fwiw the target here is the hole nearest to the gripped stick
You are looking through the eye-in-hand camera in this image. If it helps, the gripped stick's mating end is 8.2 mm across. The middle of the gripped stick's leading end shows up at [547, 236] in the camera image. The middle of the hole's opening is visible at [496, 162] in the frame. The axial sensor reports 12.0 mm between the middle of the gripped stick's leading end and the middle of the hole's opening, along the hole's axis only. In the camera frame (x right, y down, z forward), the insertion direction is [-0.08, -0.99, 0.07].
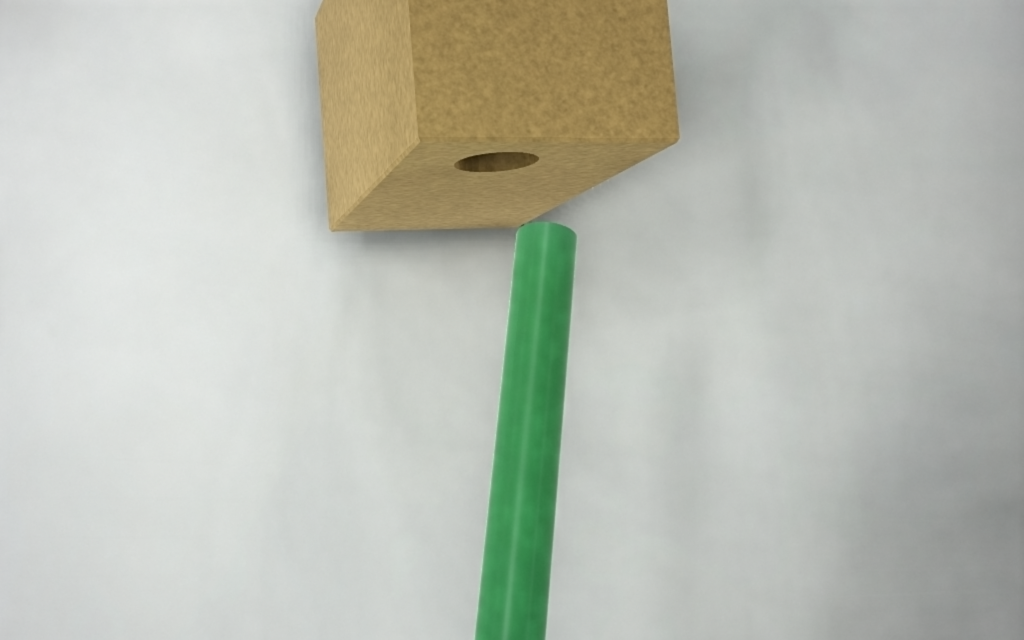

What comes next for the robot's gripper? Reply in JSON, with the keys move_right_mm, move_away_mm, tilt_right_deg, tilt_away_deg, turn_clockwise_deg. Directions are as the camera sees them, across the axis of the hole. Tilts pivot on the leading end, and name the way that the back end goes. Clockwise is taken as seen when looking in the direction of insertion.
{"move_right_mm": -6.0, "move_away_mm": 7.5, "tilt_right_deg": 10, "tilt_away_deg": 19, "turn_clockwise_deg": 0}
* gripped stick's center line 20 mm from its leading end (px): [532, 380]
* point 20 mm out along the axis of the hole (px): [507, 306]
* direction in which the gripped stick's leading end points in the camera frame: [0.10, -0.91, 0.39]
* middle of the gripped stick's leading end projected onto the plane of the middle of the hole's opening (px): [539, 146]
